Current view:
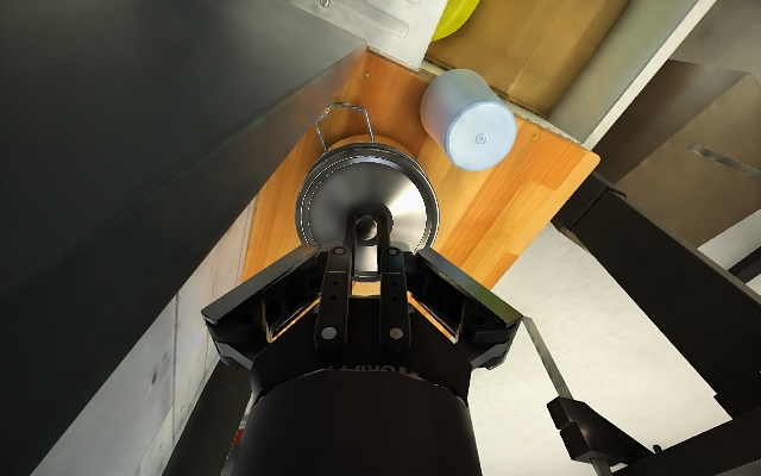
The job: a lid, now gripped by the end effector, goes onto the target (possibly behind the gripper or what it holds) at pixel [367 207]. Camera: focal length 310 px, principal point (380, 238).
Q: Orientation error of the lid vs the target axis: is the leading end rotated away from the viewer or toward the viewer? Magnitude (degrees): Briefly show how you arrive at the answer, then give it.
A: Leading end at (367, 221)
10 mm back along its center line: (367, 226)
If it were straight, that would be at (367, 229)
The difference has a component of 2.2 px toward the viewer
At about 1.24 px/mm, that's 2.2 / 1.24 = 1.8 mm
Its back end leans asin(1.8 / 10) = 10° that way, so its leading end points away from the viewer
Answer: Away, 10°
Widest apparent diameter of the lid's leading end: 143 px
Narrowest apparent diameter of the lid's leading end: 132 px
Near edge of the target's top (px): (369, 141)
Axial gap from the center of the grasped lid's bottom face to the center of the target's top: 17.7 mm
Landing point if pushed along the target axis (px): (368, 208)
